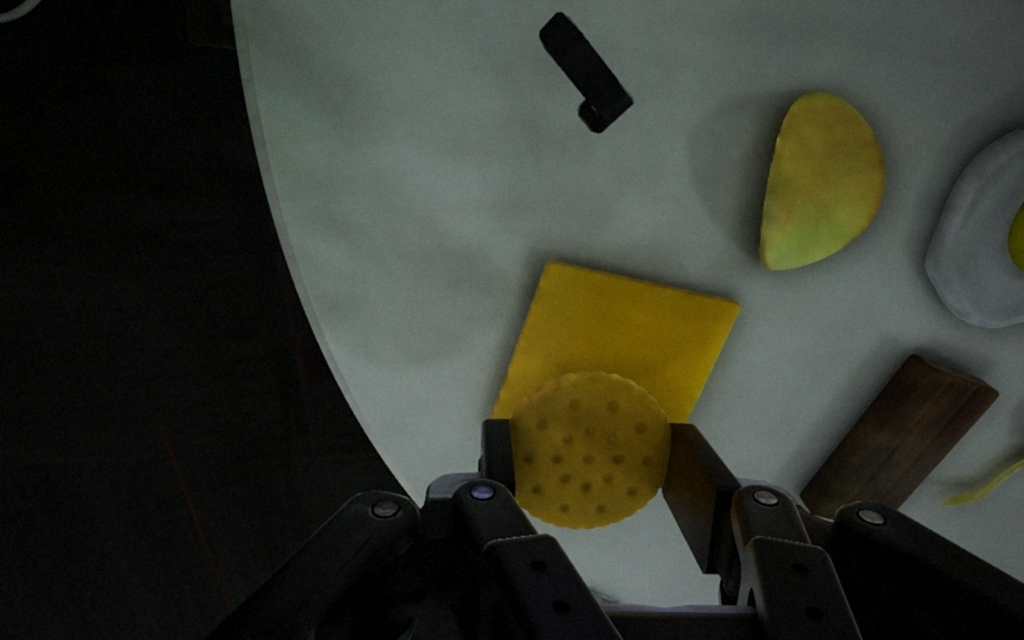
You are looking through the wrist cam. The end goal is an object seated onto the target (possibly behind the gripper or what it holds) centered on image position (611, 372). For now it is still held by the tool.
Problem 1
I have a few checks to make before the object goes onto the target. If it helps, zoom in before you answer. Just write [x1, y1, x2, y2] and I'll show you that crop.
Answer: [290, 90, 840, 640]
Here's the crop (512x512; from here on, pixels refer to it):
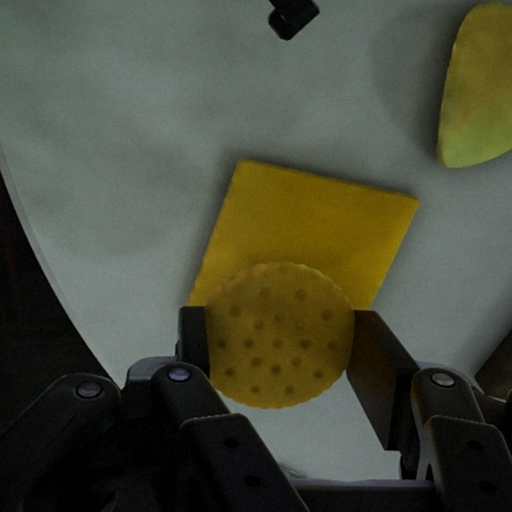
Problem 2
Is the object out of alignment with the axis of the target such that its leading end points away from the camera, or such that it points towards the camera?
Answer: Away
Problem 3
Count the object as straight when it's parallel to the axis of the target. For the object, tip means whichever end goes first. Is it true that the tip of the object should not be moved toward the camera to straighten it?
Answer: No
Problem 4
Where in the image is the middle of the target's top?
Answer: (298, 263)
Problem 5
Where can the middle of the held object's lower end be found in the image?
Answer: (274, 334)
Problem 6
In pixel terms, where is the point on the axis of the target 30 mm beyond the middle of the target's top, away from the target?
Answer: (322, 318)
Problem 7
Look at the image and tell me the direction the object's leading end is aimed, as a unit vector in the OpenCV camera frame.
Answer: [-0.04, -0.35, 0.94]
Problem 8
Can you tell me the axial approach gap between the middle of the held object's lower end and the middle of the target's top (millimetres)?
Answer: 31
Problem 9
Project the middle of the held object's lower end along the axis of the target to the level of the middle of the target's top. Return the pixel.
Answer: (257, 275)
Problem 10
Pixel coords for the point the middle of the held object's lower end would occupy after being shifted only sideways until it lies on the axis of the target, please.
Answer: (323, 320)
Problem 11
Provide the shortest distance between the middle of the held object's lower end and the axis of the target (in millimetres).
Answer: 15
